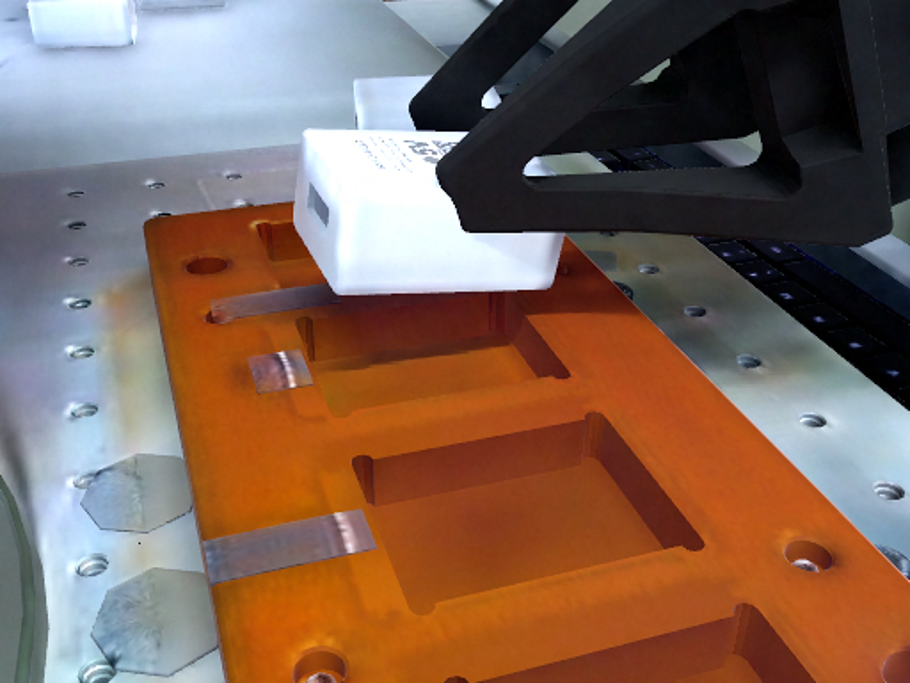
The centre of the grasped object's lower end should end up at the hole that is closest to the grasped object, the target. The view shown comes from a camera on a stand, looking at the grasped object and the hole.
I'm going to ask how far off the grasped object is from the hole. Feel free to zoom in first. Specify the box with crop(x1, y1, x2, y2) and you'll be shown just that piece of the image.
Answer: crop(230, 60, 710, 540)
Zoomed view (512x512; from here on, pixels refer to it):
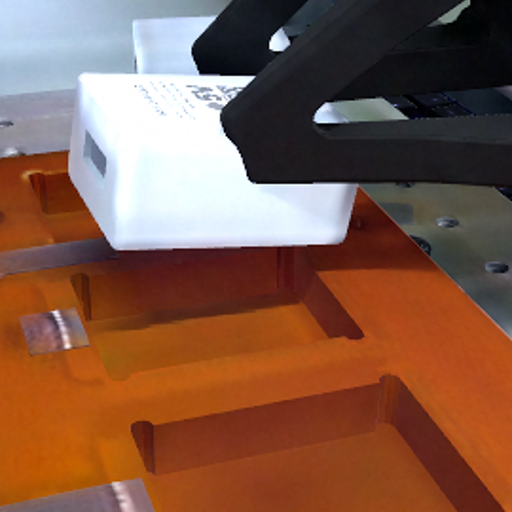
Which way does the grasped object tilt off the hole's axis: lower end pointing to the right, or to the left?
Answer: left
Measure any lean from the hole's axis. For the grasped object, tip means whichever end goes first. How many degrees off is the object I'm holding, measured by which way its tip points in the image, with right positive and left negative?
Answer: -10°
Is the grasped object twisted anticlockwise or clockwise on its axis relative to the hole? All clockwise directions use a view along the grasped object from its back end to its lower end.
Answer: anticlockwise
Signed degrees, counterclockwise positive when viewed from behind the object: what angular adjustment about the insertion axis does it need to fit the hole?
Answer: -4
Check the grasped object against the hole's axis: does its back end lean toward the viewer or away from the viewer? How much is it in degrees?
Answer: away, 1°
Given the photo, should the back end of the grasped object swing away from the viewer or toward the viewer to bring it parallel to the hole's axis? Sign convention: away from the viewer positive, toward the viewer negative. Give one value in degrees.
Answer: -1
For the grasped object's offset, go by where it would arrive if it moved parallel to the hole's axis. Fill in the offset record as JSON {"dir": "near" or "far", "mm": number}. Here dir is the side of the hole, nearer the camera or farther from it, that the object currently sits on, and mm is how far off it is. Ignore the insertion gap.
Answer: {"dir": "far", "mm": 17}
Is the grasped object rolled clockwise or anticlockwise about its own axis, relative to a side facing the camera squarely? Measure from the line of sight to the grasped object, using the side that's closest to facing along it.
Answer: anticlockwise
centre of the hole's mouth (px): [211, 305]
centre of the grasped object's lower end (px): [201, 211]
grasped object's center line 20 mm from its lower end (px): [218, 115]
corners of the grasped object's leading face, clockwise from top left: [65, 175], [271, 175], [340, 248], [113, 255]
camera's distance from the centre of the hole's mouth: 20.7 cm
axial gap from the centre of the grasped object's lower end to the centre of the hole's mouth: 11 mm
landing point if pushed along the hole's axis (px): [201, 262]
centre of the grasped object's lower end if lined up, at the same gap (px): [211, 252]
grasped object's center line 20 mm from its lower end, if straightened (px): [200, 114]
